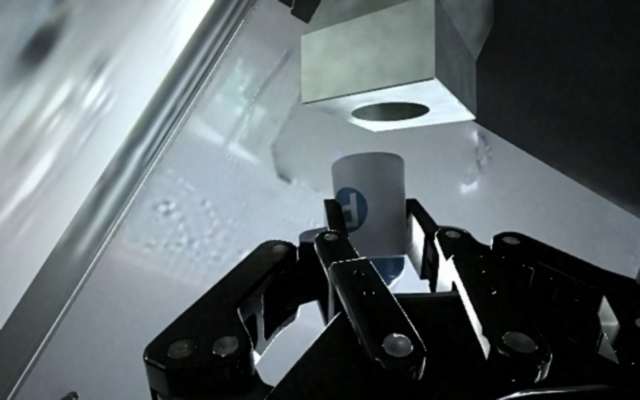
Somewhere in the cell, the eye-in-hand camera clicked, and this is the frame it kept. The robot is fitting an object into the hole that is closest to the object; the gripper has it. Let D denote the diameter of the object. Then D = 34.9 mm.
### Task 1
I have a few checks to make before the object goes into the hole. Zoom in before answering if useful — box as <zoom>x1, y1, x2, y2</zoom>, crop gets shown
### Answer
<zoom>190, 0, 470, 280</zoom>
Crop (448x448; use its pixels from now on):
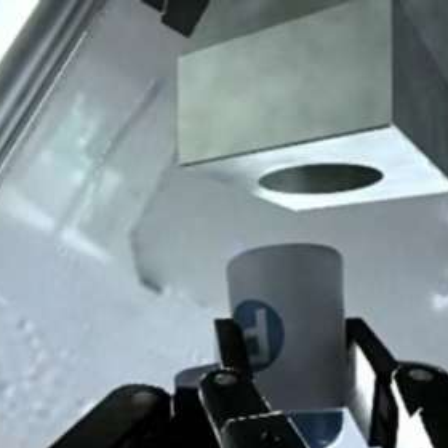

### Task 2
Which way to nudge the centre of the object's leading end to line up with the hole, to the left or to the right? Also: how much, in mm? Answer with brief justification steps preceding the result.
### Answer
Leading end at (283, 257), hole at (319, 180)
Gap along the axis ≈ 21.9 mm
Pushed straight in, it lands at (282, 184)
Its miss has a component of 36.7 px to the left
Scale that way ≈ 3.44 px/mm
Offset = 36.7 / 3.44 = 10.7 mm
So: 10.7 mm right

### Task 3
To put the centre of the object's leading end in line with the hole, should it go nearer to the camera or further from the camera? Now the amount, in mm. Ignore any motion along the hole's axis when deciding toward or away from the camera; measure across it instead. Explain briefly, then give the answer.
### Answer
Leading end at (283, 257), hole at (319, 180)
Gap along the axis ≈ 21.9 mm
Pushed straight in, it lands at (282, 184)
Its miss has a component of 2.3 px further from the camera
Scale that way ≈ 0.82 px/mm
Offset = 2.3 / 0.82 = 2.8 mm
So: 2.8 mm nearer

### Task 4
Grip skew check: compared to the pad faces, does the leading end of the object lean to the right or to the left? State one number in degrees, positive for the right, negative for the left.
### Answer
-1

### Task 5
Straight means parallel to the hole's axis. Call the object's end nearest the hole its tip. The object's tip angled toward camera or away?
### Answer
away

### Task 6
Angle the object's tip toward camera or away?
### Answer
toward
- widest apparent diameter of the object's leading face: 116 px
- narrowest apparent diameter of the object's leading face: 29 px
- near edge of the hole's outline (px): (321, 163)
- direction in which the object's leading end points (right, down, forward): [-0.04, -0.99, 0.16]
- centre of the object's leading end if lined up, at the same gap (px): (319, 255)
